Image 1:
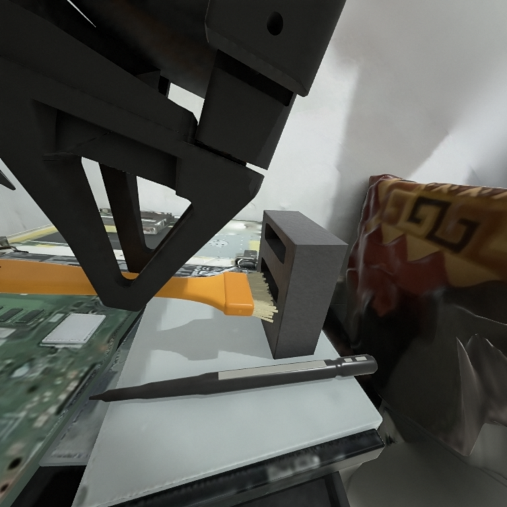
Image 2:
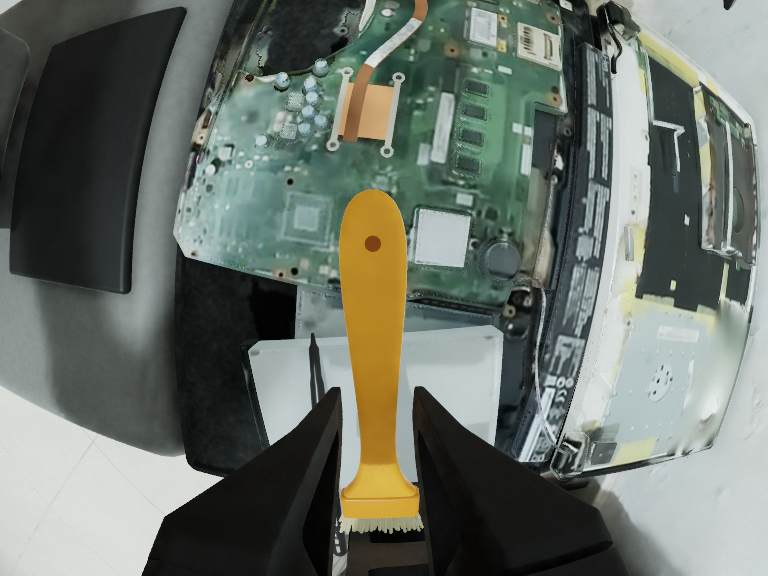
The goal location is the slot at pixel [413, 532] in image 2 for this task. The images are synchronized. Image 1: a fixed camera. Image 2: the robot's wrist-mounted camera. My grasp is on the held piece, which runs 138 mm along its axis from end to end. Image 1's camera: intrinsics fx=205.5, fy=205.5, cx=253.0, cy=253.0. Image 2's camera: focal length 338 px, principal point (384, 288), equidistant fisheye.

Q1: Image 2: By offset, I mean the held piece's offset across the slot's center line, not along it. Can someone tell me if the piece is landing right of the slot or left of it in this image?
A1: It's landing left of it.

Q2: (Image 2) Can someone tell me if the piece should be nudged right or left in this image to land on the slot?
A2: It should be nudged right.

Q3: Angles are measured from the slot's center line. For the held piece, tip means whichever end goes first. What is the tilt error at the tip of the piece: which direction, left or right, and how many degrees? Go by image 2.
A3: Left, 2°

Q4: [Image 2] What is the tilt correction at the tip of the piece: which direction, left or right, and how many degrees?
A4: Right, 2°

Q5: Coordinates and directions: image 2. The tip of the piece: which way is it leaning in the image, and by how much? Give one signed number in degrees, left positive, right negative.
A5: 2°

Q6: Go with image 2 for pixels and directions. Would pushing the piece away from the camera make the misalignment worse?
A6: Yes

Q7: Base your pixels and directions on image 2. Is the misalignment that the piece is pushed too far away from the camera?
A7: Yes

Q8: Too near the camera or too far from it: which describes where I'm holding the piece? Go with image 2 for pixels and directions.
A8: Too far from it.

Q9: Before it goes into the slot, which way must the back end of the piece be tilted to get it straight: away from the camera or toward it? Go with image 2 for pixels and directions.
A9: The back end must be tilted 7° away from the camera.
